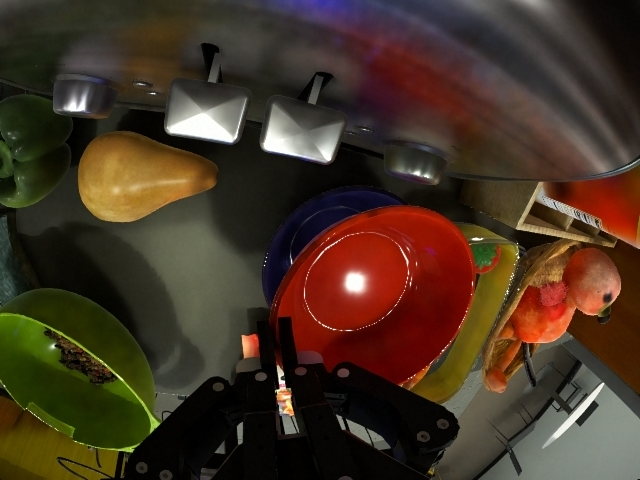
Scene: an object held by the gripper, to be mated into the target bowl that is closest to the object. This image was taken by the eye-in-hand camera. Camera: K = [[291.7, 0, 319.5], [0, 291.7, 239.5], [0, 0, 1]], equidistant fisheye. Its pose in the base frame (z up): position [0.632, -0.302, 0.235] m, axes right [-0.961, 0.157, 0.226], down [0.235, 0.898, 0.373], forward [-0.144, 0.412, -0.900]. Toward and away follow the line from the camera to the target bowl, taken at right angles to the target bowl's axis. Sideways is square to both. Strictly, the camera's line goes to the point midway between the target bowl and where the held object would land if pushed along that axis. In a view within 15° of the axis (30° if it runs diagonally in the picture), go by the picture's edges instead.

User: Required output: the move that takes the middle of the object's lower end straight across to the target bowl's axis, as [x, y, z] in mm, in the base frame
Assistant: [-0.3, 0.4, 0.0]

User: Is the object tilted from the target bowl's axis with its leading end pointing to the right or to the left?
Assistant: left

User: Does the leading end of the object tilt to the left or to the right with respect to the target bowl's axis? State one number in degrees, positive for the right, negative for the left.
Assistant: -2

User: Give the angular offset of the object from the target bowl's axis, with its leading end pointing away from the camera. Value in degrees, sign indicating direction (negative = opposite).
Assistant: 2

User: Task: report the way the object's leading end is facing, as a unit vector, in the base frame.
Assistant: [0.03, 0.04, -1.00]

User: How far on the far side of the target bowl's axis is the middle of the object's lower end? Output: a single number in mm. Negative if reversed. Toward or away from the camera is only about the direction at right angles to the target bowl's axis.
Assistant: -0.5

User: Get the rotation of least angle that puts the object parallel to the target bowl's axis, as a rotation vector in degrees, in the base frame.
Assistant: [-2, 2, 0]
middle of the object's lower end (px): [359, 284]
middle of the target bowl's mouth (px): [352, 275]
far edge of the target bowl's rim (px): [385, 324]
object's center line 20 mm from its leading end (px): [369, 298]
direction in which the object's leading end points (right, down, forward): [-0.25, -0.33, 0.91]
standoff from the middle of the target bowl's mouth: 15.5 mm
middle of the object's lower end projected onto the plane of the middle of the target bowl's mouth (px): [352, 274]
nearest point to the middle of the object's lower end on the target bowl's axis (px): [359, 285]
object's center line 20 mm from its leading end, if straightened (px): [369, 299]
